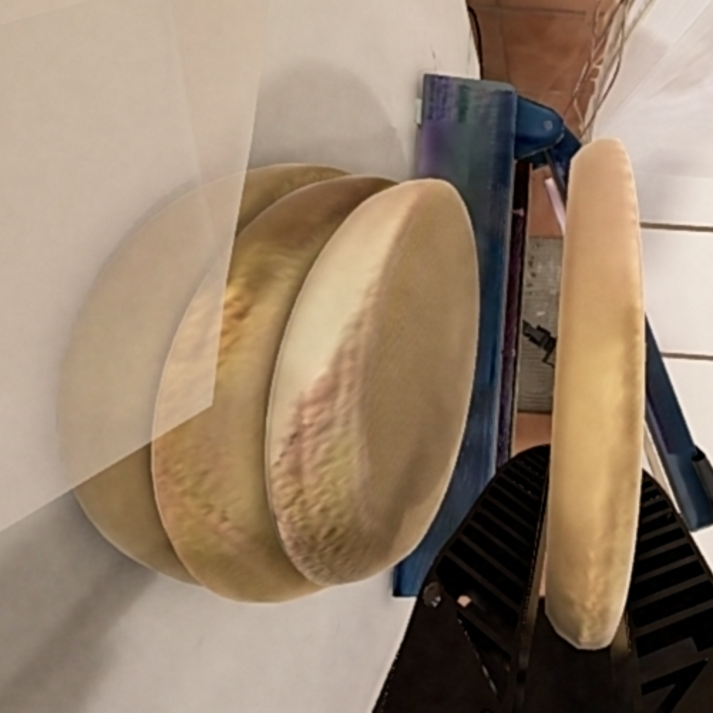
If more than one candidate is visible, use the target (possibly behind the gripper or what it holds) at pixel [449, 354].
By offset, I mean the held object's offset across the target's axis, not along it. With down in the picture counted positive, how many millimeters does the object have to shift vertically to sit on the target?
1 mm
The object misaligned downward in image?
No
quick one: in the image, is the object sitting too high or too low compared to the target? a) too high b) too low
a
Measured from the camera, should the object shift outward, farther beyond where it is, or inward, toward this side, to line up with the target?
Outward
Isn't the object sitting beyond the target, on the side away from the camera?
No
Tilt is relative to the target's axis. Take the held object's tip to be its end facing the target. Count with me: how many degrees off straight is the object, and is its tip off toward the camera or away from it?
6 degrees, away from the camera.
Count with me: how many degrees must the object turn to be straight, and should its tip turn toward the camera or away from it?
6 degrees, toward the camera.
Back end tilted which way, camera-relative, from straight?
Toward the camera.
